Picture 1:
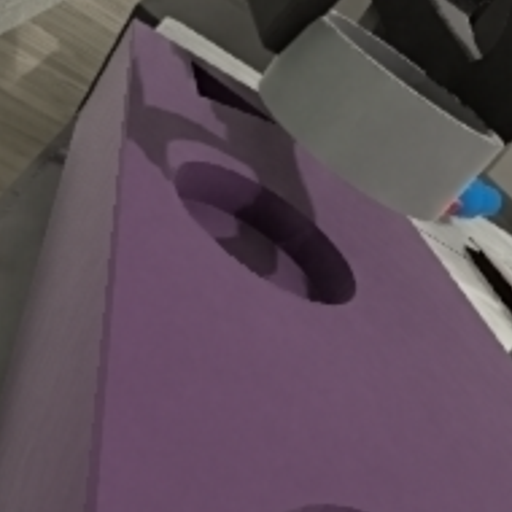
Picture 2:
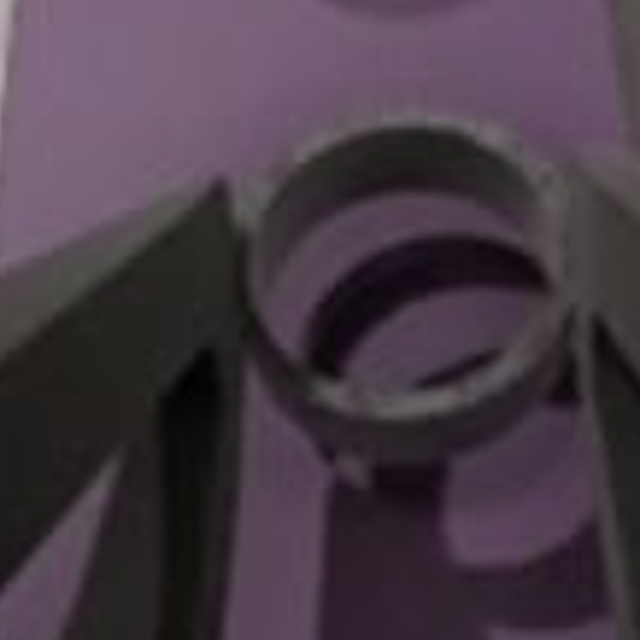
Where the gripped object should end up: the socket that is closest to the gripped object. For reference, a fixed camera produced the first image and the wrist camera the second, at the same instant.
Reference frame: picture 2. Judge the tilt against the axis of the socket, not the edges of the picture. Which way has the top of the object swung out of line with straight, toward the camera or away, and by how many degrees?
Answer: Away from the camera, 4°
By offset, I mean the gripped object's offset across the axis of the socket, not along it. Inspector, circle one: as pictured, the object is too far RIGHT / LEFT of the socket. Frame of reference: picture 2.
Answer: Left
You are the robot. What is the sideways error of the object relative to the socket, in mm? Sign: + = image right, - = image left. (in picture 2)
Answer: -2.4 mm
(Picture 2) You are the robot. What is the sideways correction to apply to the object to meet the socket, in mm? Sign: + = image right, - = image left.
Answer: +2.4 mm
